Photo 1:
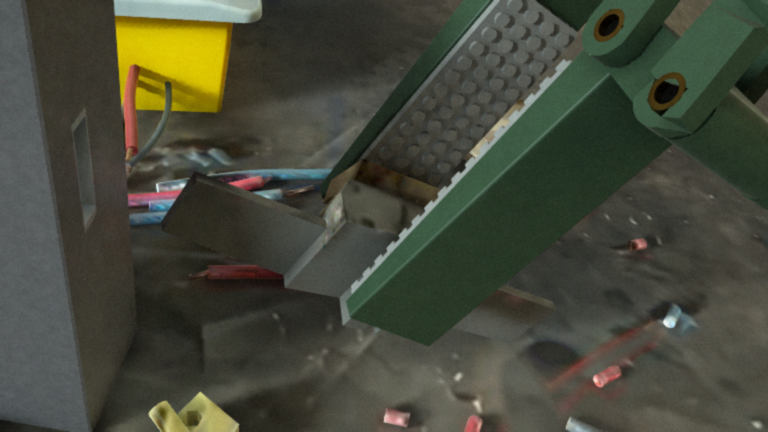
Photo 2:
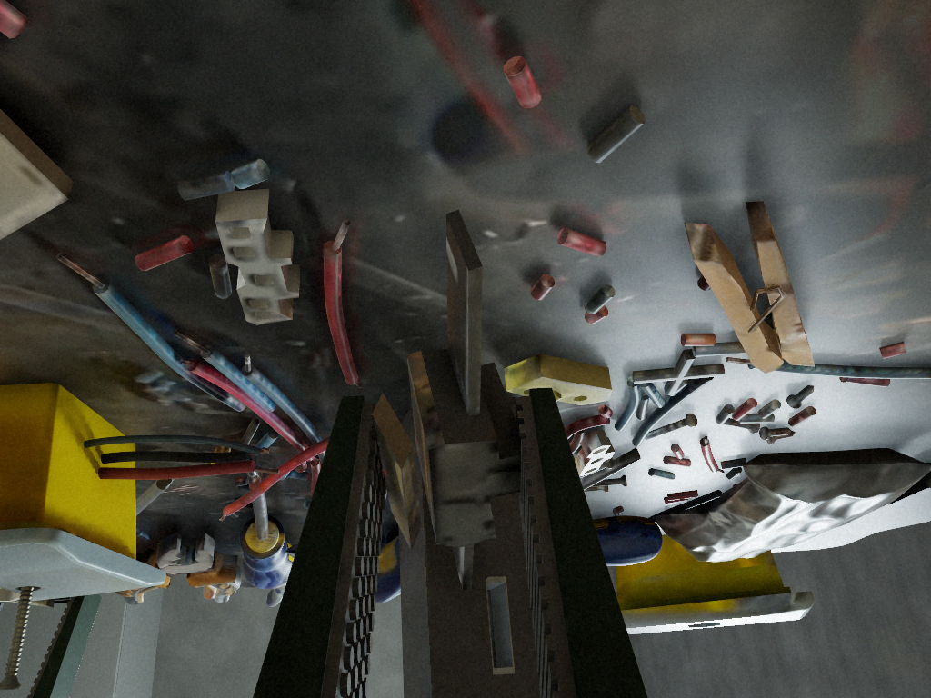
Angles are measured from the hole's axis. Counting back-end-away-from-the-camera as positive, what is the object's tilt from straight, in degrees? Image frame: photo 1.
26 degrees
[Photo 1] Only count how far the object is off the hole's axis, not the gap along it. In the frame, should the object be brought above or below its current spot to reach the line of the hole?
Above
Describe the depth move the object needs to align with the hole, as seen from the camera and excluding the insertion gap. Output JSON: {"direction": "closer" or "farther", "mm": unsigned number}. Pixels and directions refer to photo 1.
{"direction": "closer", "mm": 20.7}
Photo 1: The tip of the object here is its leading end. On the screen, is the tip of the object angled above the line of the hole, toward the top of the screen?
Yes
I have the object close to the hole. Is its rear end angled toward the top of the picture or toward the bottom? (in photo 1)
Bottom
